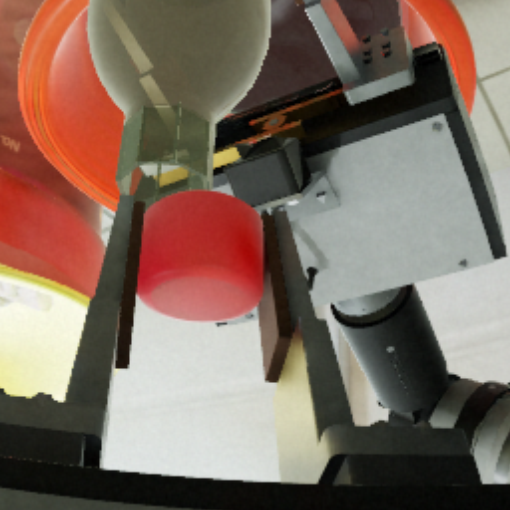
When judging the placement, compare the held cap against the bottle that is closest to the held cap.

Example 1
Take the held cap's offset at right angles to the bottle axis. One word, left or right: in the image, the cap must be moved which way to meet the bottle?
left

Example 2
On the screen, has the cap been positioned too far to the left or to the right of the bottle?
It has been positioned too far to the right.

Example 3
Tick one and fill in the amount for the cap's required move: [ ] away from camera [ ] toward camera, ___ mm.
Toward camera, 2.0 mm

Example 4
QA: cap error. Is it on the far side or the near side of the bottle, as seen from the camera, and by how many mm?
Far side, 2.0 mm

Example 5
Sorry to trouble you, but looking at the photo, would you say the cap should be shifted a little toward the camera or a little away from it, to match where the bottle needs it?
toward
